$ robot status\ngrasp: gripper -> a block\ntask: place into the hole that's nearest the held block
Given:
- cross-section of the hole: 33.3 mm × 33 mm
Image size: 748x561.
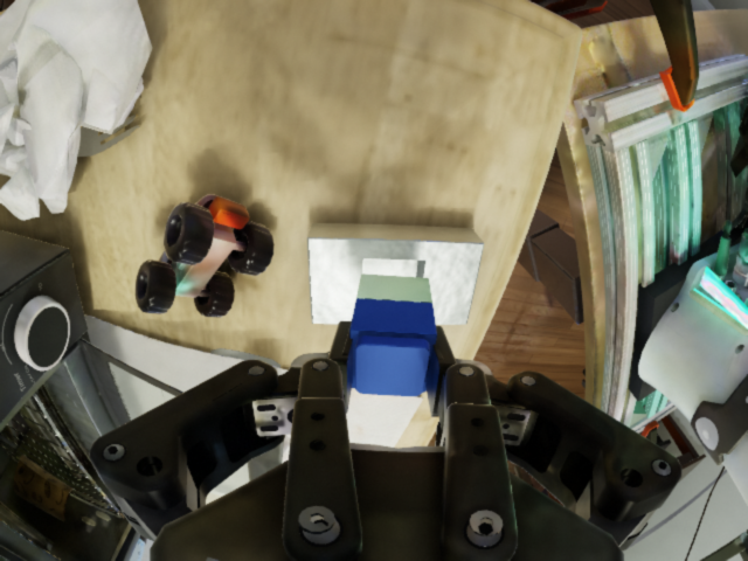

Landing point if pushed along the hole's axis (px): (389, 282)

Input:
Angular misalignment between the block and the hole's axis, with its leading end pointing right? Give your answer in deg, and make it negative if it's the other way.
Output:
+6
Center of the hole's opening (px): (392, 286)

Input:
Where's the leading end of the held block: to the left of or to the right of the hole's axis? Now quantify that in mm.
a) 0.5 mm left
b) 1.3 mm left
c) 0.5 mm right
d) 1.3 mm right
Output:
b
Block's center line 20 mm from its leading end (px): (392, 329)
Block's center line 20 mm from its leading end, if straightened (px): (397, 329)
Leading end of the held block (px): (393, 304)

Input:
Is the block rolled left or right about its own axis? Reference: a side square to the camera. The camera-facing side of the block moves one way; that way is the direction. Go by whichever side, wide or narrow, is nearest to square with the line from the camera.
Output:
Right

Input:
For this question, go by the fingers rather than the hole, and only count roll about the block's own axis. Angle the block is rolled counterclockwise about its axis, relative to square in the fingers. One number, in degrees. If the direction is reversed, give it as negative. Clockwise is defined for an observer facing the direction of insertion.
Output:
0
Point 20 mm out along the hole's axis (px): (396, 307)
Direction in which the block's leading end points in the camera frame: [0.05, -0.50, 0.87]
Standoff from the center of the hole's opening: 21.6 mm
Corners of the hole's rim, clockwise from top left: (362, 258), (425, 260), (418, 312), (361, 311)

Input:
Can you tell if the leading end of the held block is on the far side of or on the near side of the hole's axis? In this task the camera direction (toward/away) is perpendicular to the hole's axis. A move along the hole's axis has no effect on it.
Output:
Near side

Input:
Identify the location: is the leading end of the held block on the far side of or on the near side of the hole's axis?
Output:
Near side
